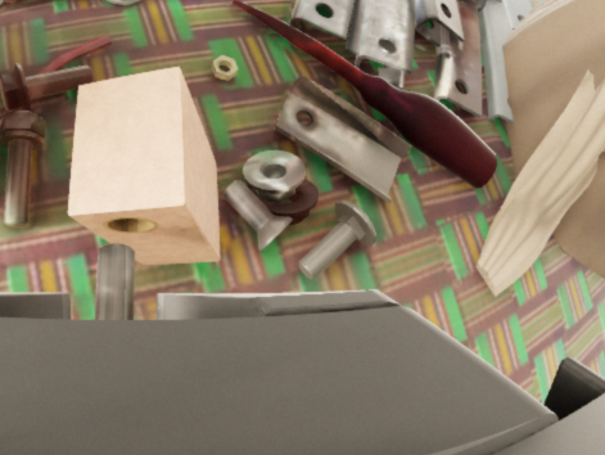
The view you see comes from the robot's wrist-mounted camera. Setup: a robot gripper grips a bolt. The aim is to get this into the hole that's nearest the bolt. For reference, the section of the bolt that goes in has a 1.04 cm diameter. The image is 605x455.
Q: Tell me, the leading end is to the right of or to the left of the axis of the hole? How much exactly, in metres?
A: 0.0037 m left
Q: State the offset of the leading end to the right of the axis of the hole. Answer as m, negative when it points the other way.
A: -0.0037
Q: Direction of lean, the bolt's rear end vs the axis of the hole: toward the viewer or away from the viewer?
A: Toward
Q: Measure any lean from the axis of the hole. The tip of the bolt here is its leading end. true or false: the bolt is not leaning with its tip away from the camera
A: false
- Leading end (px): [116, 247]
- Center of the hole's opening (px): [130, 225]
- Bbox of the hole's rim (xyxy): [107, 218, 154, 232]
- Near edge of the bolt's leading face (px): [116, 241]
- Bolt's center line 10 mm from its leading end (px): [115, 282]
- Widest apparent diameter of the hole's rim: 47 px
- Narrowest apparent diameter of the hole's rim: 13 px
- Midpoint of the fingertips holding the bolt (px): [113, 316]
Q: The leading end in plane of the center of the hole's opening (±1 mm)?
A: No
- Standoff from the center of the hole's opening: 0.0066 m
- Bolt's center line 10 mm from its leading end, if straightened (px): [115, 283]
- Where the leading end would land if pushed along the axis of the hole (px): [117, 224]
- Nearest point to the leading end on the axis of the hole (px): [129, 248]
